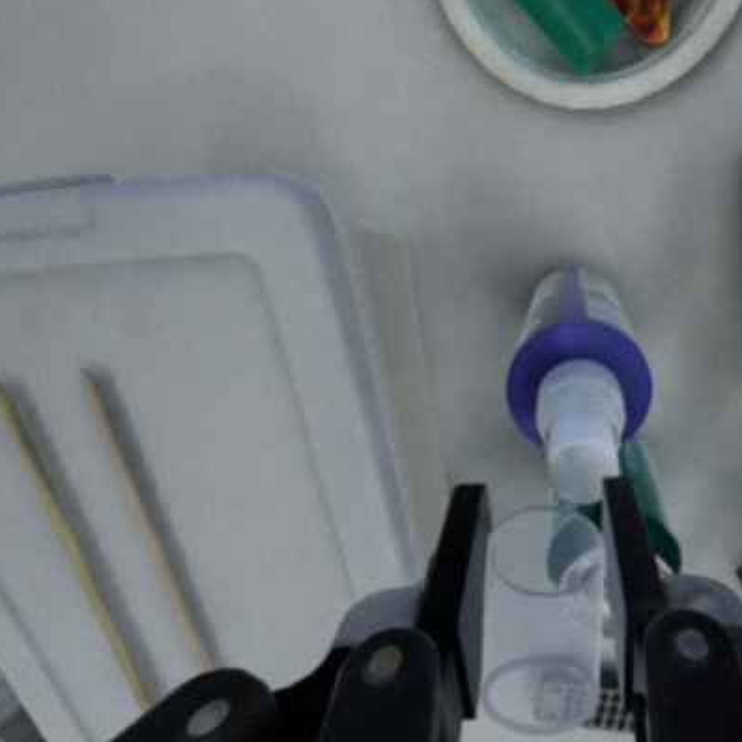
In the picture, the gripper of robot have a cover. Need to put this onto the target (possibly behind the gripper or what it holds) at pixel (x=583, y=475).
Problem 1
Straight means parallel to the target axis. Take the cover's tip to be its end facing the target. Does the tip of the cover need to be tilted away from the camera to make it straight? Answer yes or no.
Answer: yes

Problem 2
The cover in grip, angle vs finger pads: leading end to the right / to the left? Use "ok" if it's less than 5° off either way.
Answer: ok
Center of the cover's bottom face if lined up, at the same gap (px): [586, 520]
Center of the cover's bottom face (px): [545, 551]

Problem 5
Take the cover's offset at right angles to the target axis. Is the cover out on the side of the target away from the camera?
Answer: Yes

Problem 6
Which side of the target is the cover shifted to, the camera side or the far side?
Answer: The far side, 8 mm.
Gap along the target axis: 17 mm

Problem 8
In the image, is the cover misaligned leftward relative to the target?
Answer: Yes

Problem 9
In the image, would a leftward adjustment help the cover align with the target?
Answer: No
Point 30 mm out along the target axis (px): [588, 563]
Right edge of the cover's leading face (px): [605, 551]
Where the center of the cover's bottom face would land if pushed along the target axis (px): [548, 503]
